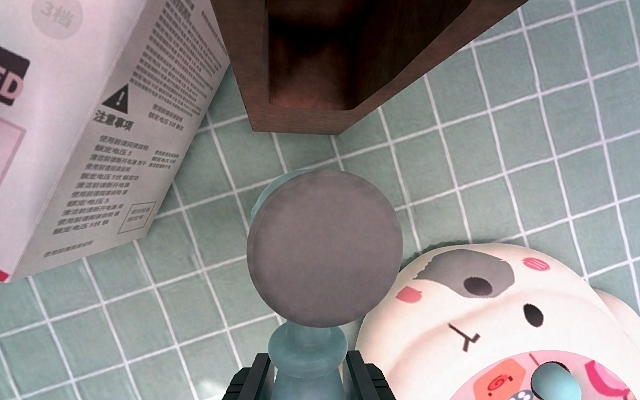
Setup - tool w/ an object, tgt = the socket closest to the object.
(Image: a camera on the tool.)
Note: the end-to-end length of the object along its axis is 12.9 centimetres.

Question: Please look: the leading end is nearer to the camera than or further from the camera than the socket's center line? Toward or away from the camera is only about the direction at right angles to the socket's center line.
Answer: Further

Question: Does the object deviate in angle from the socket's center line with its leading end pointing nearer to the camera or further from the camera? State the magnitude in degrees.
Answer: Nearer, 1°

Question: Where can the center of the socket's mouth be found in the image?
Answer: (330, 72)

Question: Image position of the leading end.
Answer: (307, 169)

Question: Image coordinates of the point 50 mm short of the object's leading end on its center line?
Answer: (307, 311)

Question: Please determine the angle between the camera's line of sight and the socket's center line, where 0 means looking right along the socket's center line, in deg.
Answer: 67°

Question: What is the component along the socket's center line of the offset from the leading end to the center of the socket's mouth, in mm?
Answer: 29.7 mm
